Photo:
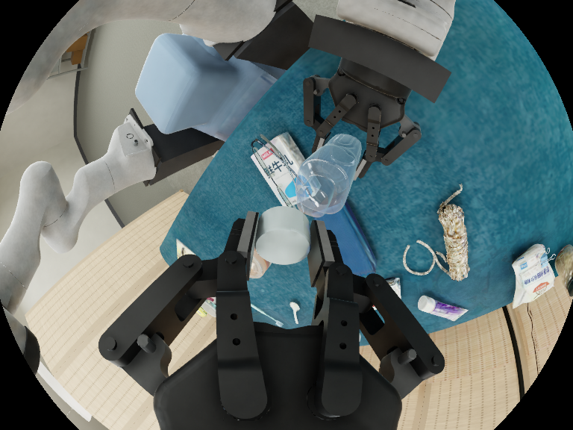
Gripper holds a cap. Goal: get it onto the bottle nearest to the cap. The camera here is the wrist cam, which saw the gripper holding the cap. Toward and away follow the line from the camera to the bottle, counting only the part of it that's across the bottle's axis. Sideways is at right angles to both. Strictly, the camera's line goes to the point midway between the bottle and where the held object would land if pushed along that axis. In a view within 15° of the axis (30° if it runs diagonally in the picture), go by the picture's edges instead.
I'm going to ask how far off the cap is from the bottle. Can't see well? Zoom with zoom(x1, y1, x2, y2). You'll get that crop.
zoom(250, 150, 360, 260)
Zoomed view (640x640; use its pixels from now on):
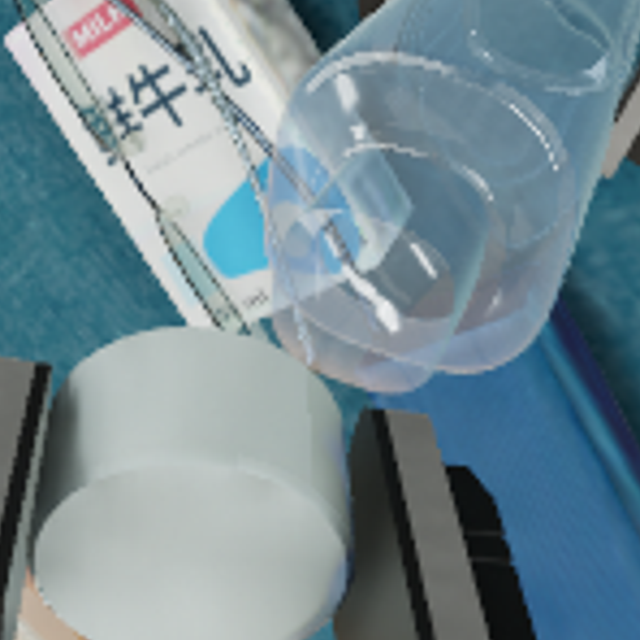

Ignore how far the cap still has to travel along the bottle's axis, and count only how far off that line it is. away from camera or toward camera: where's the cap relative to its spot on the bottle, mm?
away from camera, 3.7 mm
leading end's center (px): [195, 447]
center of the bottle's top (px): [359, 304]
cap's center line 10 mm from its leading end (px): [192, 515]
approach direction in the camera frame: [0.39, -0.49, 0.78]
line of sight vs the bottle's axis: 32 degrees
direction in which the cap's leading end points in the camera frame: [0.02, -0.67, 0.75]
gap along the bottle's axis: 38.0 mm
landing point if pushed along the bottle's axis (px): [308, 296]
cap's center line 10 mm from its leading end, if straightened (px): [157, 499]
